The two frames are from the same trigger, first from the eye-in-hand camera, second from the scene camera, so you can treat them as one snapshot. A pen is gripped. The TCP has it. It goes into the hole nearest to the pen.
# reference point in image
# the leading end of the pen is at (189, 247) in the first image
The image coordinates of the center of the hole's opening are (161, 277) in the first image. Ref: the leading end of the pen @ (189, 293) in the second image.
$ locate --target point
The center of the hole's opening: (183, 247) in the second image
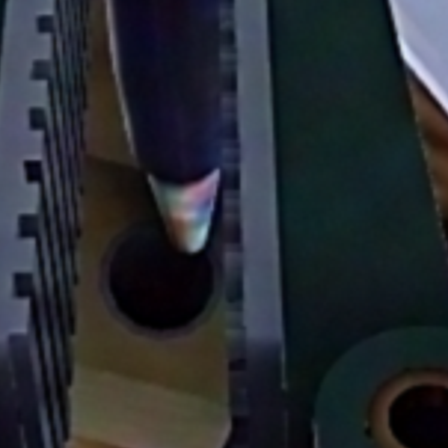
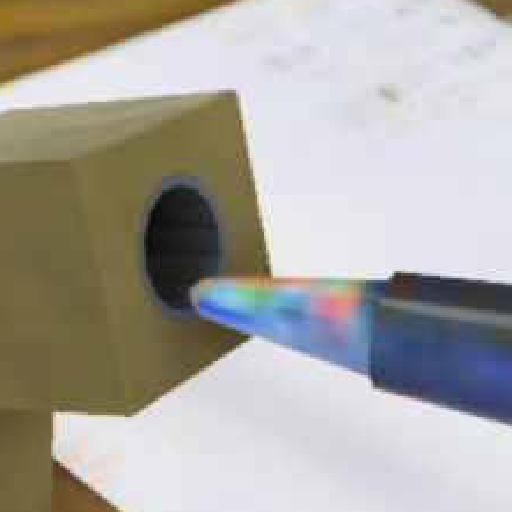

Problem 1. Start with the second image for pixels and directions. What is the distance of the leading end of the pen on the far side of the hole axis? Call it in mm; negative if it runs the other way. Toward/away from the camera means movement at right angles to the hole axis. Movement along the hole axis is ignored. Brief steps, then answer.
The second image: leading end at (189, 293), hole at (183, 247)
The first image: leading end at (189, 247), hole at (161, 277)
Let g be the gap along the axis, d the offset away from the second image's camera, and s the offset downward in the second image
s ≈ 4.1 mm
In the second image it looks 0.5 mm out along the axis: 0.8 g + 0.6 d - 0.01 s = 0.5
In the first image it looks 2.2 mm across the axis (right is positive): -0.95 d + 0.33 s = 2.2
Solving: g = 1.3 mm, d = -0.9 mm
=> -0.9

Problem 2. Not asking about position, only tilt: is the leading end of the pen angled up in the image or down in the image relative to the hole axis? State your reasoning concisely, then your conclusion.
Leading end at (189, 293)
20 mm back along its center line: (406, 333)
If it were straight, that would be at (385, 294)
The difference has a component of 40.8 px down in the image
At about 11.97 px/mm, that's 40.8 / 11.97 = 3.4 mm
Its tail end leans asin(3.4 / 20) = 10° that way, so its leading end points up in the image
=> up

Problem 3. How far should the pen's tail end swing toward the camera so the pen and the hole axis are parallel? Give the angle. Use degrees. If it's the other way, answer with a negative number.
+15
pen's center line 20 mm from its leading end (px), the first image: (180, 132)
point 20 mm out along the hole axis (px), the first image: (176, 215)
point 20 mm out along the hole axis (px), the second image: (375, 244)
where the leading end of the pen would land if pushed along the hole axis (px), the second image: (177, 293)
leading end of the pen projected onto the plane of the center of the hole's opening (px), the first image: (188, 252)

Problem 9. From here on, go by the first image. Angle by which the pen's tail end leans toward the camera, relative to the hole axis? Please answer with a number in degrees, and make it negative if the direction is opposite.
-14

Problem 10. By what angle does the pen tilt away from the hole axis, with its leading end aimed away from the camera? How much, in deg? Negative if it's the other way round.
-14

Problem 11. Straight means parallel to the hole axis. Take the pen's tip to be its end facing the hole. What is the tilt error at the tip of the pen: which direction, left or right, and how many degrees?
Right, 11°

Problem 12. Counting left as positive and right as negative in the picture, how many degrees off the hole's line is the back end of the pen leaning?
11°
